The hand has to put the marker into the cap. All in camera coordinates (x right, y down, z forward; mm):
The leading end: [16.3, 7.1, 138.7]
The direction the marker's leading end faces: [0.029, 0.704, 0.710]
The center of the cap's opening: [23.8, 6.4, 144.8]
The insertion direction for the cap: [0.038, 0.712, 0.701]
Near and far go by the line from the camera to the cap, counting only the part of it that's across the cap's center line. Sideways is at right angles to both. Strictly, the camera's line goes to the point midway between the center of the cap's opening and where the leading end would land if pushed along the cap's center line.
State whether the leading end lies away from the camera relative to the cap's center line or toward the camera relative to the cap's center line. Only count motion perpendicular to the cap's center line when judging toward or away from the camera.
Toward
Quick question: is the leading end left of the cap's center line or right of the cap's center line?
Left
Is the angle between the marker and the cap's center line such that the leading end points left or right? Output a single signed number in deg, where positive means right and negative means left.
-1
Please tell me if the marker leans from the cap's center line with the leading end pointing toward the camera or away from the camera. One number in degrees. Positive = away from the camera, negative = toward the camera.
1
